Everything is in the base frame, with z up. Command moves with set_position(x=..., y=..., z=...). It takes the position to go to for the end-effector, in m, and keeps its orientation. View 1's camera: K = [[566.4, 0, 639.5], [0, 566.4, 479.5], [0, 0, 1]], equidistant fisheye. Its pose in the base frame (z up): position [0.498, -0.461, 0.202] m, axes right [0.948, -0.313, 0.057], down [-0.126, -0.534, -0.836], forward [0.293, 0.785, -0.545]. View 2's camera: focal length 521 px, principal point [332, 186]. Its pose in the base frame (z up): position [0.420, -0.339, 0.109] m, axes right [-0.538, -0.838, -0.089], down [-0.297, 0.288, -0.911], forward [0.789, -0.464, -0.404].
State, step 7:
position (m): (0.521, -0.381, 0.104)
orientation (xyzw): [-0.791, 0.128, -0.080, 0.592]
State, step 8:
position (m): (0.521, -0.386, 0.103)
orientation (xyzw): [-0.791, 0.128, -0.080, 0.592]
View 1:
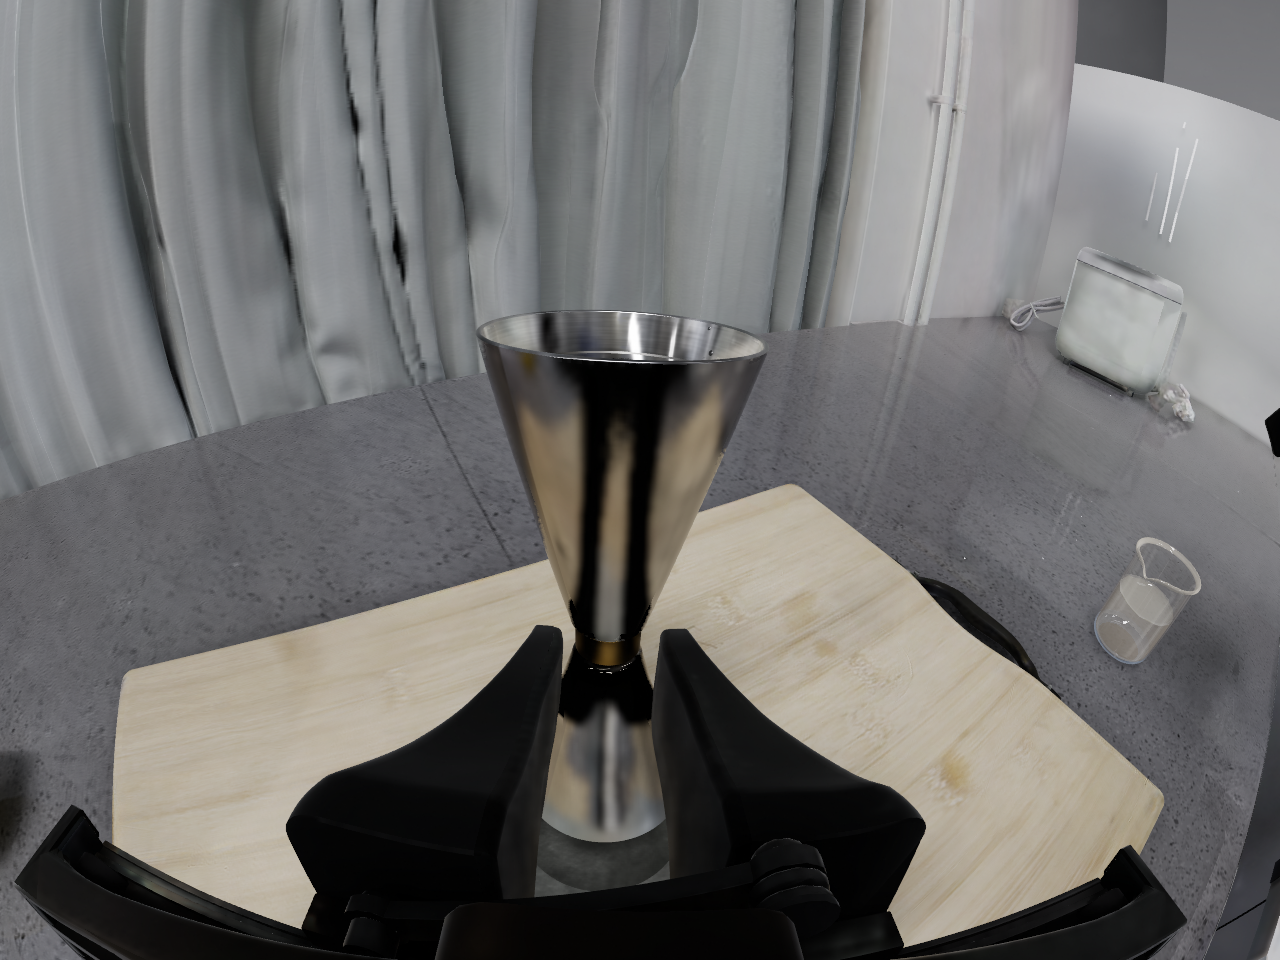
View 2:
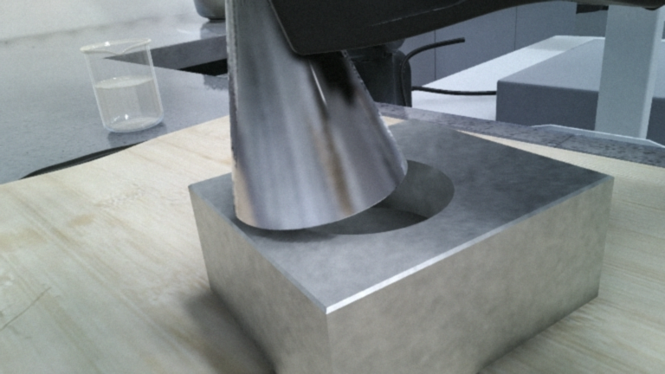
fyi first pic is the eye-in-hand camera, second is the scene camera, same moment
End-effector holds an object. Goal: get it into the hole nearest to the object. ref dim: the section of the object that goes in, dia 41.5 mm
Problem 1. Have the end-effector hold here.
set_position(x=0.521, y=-0.386, z=0.103)
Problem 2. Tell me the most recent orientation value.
[-0.791, 0.128, -0.080, 0.592]
